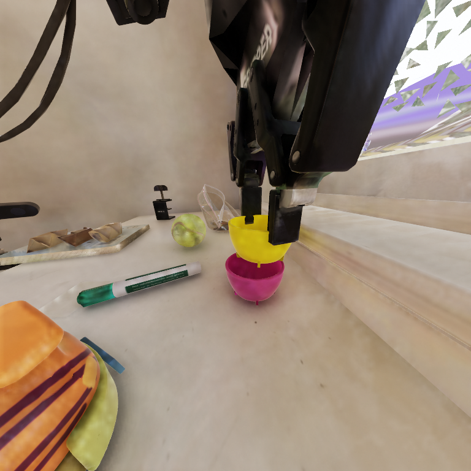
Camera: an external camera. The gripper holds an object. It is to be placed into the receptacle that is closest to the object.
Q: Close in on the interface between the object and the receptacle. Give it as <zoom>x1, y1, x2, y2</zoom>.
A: <zoom>200, 210, 330, 340</zoom>
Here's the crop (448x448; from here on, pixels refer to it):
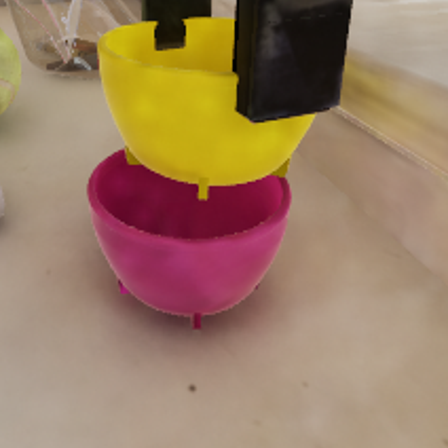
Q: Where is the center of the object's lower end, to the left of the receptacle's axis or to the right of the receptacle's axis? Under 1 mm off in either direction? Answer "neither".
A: Right
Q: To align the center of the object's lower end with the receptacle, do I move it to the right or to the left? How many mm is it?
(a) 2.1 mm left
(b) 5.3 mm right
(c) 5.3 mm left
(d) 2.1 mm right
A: c
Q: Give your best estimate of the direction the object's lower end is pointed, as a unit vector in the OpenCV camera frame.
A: [0.01, 0.94, 0.34]
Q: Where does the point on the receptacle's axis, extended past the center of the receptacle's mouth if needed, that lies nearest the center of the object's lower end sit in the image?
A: (186, 153)
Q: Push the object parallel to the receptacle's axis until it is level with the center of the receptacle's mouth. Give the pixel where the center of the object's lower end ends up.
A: (204, 184)
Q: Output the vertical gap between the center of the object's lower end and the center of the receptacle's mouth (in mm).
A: 8.9 mm
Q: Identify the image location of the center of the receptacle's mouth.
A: (186, 180)
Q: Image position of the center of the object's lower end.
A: (205, 157)
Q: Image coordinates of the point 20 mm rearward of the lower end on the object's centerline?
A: (208, 91)
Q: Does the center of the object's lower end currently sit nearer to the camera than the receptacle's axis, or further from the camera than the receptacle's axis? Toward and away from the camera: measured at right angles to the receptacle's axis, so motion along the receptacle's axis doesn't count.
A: Nearer
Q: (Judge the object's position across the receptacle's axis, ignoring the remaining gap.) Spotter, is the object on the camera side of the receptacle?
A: Yes
